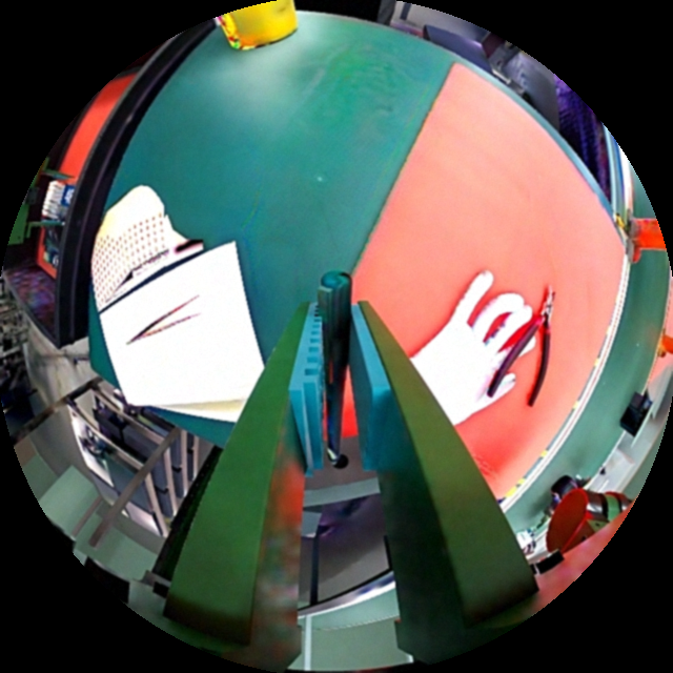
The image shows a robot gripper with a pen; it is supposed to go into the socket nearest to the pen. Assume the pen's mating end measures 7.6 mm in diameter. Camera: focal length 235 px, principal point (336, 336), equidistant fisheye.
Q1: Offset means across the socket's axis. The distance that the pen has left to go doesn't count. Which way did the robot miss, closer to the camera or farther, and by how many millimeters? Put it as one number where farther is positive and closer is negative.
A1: -4.1 mm
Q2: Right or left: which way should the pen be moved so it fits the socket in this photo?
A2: right
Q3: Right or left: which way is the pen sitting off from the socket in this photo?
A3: left
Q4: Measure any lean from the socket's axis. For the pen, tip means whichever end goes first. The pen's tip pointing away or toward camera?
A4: away
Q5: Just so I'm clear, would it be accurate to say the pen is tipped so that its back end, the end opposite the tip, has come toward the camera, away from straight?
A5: Yes
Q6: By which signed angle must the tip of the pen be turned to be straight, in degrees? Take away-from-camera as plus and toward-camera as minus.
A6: -7.3°
